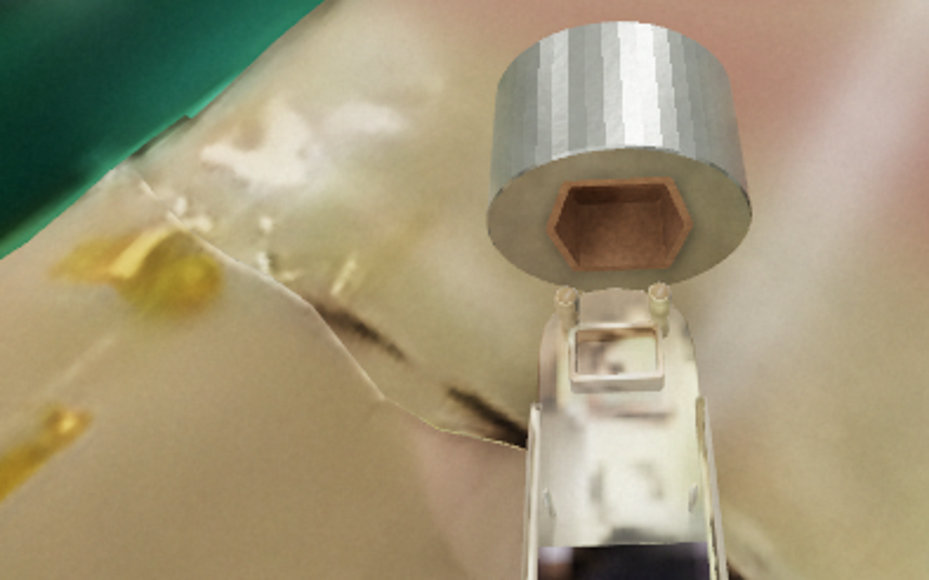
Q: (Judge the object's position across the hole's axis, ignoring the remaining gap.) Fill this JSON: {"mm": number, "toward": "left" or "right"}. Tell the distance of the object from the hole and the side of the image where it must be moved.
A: {"mm": 2, "toward": "right"}
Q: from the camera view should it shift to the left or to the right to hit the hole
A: to the right
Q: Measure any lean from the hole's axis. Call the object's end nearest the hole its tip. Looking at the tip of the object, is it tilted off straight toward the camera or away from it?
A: Toward
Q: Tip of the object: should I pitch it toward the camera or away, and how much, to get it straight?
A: Away, 1.7°
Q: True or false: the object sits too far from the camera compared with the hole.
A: False
